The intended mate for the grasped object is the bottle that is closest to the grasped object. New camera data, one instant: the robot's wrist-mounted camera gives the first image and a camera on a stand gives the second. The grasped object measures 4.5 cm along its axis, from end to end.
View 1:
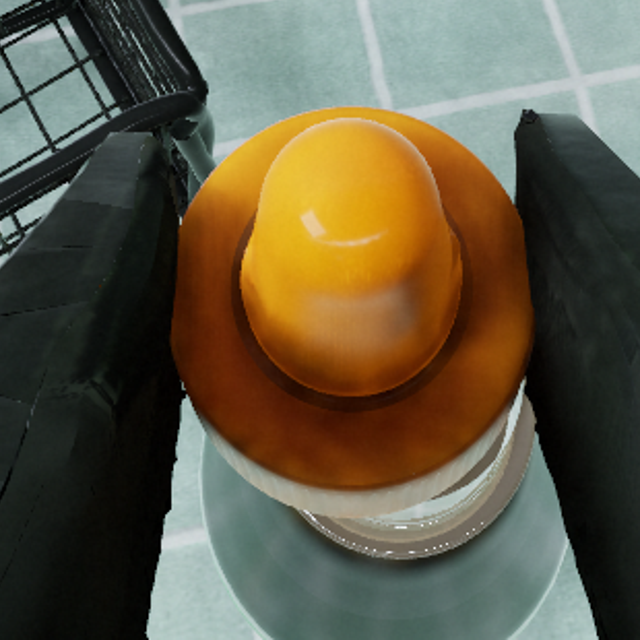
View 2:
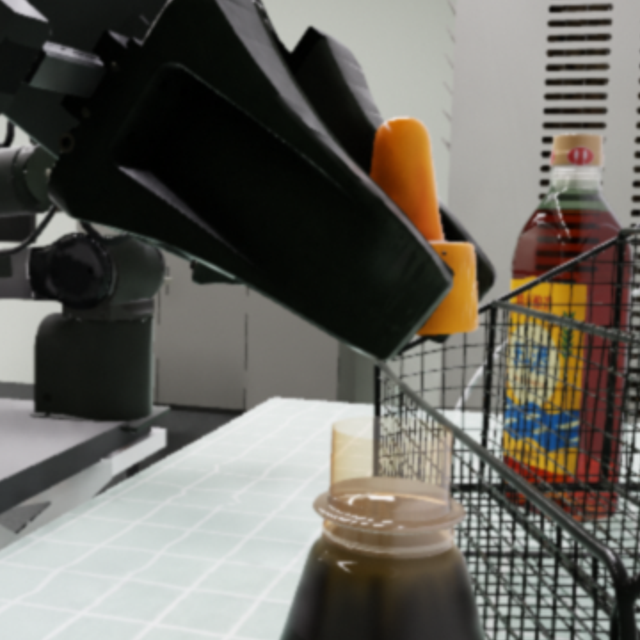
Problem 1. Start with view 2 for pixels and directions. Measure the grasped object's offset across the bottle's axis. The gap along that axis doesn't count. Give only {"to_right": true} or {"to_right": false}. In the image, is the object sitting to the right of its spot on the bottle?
{"to_right": true}
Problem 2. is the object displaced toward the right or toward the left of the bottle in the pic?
toward the right
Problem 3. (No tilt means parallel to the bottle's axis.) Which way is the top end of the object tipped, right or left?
It's tipped left.
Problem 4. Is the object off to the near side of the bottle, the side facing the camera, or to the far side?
far
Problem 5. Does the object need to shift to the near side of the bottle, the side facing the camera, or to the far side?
near
